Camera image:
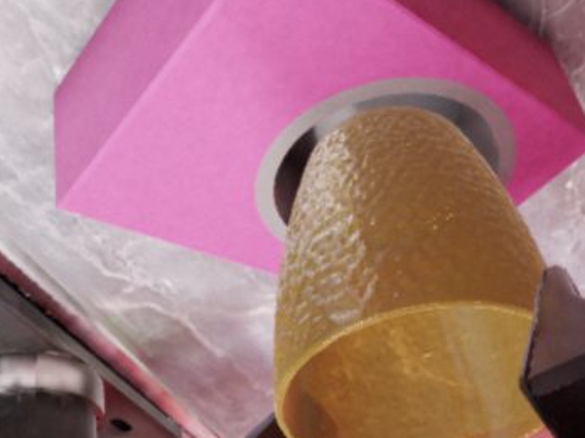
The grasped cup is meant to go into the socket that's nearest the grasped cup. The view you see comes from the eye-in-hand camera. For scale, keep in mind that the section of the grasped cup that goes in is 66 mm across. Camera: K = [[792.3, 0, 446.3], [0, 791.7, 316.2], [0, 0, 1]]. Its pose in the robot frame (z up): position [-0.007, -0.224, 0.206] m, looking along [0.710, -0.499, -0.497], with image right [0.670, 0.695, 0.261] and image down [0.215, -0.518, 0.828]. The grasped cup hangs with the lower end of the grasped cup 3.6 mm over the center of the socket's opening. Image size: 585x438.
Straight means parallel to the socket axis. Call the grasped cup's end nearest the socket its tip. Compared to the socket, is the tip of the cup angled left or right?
Right.

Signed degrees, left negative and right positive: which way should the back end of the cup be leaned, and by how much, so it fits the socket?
+5°

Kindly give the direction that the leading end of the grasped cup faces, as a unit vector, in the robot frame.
[0.15, -0.01, -0.99]

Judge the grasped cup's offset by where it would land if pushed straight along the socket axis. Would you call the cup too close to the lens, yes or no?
Yes

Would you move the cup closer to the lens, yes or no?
No

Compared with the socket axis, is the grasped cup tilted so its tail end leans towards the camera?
yes

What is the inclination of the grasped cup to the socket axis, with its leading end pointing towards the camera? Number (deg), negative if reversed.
-7

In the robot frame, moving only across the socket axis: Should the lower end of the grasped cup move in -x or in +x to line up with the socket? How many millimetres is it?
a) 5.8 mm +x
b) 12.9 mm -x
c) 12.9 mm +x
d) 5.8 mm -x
a

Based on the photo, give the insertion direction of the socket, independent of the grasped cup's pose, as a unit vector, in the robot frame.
[0.00, 0.00, -1.00]
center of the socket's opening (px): [389, 182]
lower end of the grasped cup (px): [390, 173]
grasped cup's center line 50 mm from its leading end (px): [414, 303]
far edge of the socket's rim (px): [409, 246]
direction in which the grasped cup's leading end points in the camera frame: [-0.16, -0.78, 0.60]
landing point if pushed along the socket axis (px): [388, 164]
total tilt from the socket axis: 9°
